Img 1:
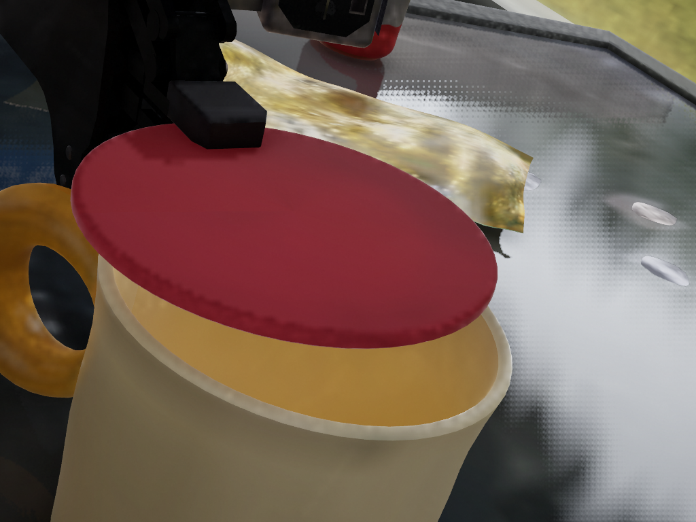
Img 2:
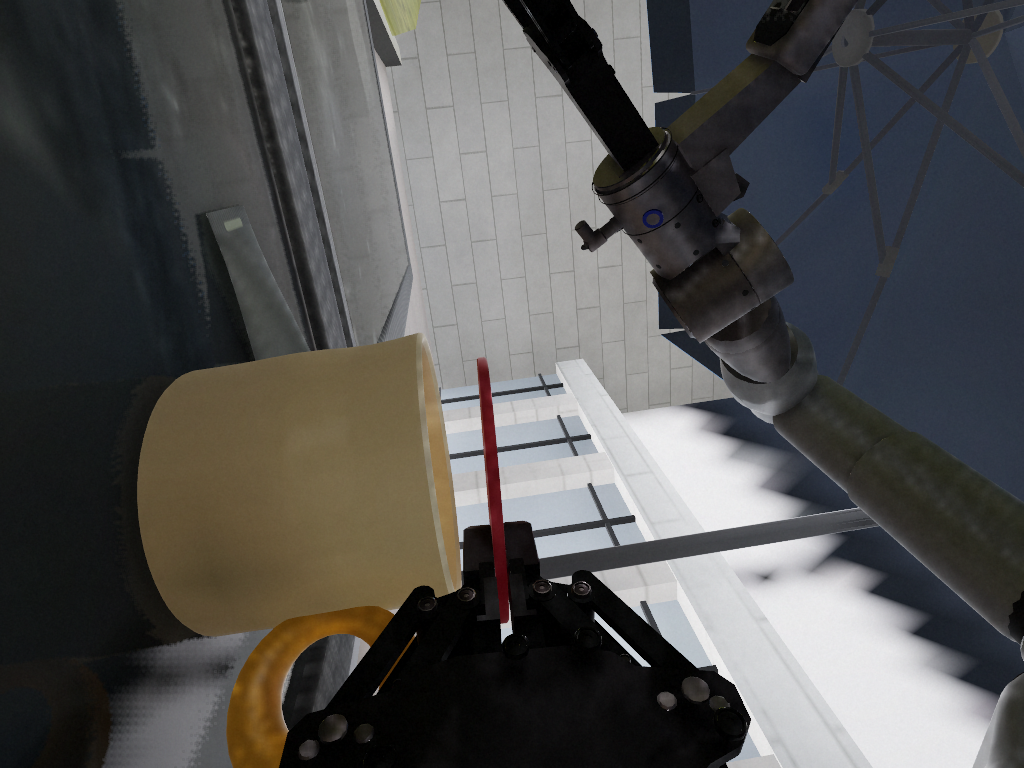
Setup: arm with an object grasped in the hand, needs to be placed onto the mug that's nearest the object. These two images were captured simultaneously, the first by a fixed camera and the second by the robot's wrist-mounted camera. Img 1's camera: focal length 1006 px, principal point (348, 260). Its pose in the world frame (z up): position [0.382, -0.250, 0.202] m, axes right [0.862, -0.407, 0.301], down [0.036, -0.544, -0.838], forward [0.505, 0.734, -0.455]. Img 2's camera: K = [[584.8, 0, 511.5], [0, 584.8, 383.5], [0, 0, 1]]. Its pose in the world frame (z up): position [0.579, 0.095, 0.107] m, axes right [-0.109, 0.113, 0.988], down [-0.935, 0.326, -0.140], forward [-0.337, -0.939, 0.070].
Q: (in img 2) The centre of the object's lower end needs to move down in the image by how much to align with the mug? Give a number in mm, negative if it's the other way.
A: -9.6
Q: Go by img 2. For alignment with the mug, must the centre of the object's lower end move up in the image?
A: Yes
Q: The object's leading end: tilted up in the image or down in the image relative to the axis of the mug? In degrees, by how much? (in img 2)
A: 3° up
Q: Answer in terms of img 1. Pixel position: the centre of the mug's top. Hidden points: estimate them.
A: (314, 291)
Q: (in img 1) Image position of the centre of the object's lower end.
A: (289, 225)
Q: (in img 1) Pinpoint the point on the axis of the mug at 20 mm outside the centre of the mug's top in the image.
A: (341, 212)
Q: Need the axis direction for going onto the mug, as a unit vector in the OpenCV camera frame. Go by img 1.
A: [-0.30, 0.84, 0.45]
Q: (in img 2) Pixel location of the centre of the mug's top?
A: (443, 464)
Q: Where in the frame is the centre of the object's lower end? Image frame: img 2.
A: (487, 485)
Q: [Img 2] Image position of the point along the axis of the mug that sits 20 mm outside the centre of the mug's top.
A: (500, 455)
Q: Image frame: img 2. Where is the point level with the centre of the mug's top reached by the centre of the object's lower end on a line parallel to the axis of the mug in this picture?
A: (447, 491)
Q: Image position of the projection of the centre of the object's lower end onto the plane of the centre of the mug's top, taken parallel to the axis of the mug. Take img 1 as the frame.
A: (271, 280)
